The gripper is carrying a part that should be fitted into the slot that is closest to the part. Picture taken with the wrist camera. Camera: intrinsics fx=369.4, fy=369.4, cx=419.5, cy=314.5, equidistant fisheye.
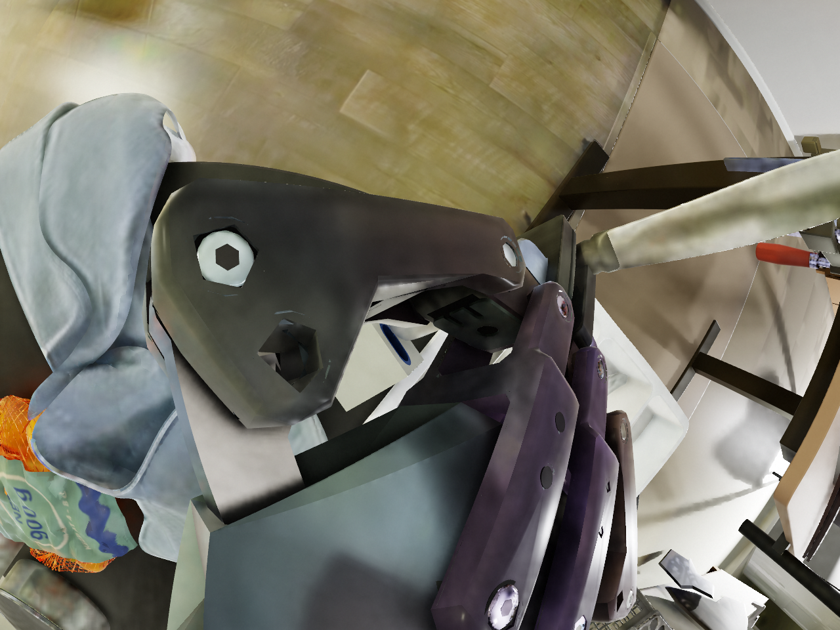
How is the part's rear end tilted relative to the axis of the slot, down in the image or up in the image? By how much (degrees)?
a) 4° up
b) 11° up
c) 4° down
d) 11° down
d
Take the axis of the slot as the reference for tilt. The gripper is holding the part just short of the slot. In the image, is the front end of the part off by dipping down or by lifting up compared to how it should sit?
up
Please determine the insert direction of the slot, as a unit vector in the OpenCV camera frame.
[-0.72, 0.50, 0.48]
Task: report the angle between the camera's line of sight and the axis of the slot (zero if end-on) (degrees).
56°
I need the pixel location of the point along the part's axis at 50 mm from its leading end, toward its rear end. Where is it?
[458, 302]
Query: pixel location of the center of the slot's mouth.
[395, 342]
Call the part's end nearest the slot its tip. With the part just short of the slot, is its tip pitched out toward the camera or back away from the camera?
Back away from the camera
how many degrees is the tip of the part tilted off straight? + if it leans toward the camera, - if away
-22°
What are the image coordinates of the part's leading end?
[389, 324]
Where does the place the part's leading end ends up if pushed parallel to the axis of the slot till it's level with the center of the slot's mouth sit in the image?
[386, 327]
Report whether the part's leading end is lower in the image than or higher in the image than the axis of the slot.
Higher
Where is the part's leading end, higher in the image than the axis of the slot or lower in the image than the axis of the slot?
Higher
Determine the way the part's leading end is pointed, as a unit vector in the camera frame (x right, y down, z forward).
[-0.62, 0.20, 0.76]
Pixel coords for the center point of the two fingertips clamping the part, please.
[554, 254]
